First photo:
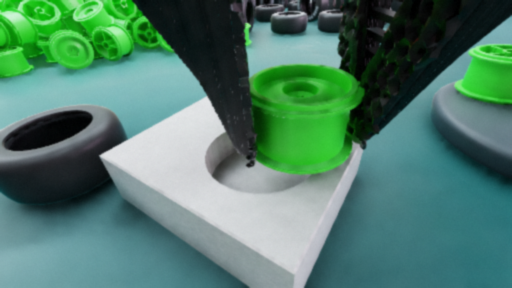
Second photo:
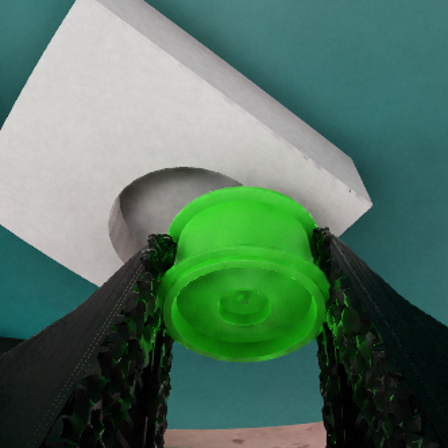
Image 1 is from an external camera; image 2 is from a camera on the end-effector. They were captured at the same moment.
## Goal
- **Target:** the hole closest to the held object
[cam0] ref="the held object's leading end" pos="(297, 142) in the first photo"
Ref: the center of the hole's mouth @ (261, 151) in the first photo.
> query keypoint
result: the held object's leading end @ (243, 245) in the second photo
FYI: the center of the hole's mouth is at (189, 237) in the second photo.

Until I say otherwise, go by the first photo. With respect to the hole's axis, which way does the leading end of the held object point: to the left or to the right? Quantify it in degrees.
Right, 0.5°
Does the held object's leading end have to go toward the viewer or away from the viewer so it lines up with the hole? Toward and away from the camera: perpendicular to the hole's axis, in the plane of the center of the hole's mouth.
Toward
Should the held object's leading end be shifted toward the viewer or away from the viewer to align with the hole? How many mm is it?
Toward, 2 mm
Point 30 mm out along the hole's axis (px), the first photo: (257, 63)
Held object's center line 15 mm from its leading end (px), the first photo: (299, 102)
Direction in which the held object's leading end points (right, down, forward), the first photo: [0.05, 0.80, 0.59]
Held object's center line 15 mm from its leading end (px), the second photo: (243, 293)
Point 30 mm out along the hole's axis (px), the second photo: (176, 340)
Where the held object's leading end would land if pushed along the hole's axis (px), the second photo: (243, 238)
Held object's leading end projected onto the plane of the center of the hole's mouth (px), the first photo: (296, 148)
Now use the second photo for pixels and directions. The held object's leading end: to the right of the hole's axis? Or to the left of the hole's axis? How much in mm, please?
Right, 12 mm
